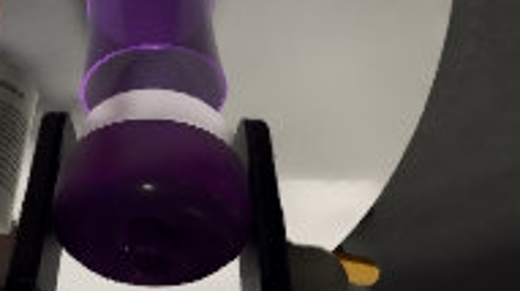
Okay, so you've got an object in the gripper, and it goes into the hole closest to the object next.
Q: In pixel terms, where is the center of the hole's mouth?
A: (154, 95)
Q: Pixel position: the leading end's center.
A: (154, 142)
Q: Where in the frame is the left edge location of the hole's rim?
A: (84, 99)
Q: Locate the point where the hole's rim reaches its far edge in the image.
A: (155, 136)
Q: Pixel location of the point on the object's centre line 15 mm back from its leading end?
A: (152, 193)
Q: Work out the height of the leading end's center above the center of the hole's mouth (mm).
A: 15.7
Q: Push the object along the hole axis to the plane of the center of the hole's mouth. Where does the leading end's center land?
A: (153, 95)
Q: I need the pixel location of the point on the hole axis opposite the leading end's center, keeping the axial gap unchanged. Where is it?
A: (156, 142)
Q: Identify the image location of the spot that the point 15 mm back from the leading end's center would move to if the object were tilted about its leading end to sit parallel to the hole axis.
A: (157, 196)
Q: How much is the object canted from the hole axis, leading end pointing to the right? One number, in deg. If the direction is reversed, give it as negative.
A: 4.1
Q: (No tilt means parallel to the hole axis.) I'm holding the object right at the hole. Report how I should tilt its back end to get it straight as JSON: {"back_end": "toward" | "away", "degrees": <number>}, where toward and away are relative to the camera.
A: {"back_end": "away", "degrees": 5.5}
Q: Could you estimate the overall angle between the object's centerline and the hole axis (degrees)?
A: 6.9
